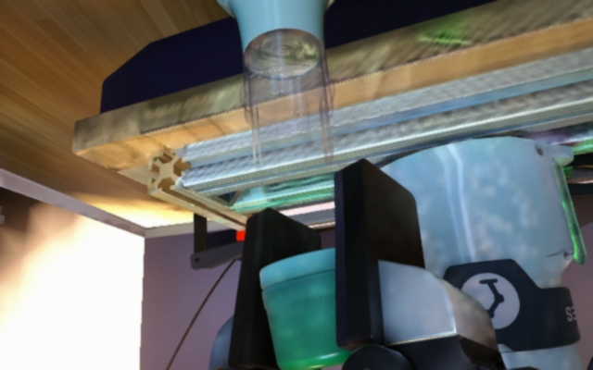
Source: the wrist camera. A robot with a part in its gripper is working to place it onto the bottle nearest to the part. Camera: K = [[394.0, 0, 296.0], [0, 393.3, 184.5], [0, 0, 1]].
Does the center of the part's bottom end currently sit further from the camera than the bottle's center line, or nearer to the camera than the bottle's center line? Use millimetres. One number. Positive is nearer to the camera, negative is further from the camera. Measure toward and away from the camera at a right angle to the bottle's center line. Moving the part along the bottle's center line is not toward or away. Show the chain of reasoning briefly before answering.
Leading end at (316, 260), bottle at (293, 162)
Gap along the axis ≈ 25.0 mm
Pushed straight on, it lands at (305, 157)
Its miss has a component of 3.2 px nearer to the camera
Scale that way ≈ 1.58 px/mm
Offset = 3.2 / 1.58 = 2.0 mm
=> 2.0

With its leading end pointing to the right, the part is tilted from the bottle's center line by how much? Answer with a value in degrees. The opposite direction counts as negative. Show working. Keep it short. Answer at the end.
Leading end at (316, 260)
20 mm back along its center line: (336, 356)
If it were straight, that would be at (326, 357)
The difference has a component of 10.8 px to the right
At about 4.86 px/mm, that's 10.8 / 4.86 = 2.2 mm
Its tail end leans asin(2.2 / 20) = 6° that way, so its leading end points to the left
=> -6
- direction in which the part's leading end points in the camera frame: [-0.20, -0.92, 0.34]
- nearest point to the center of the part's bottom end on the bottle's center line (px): (303, 263)
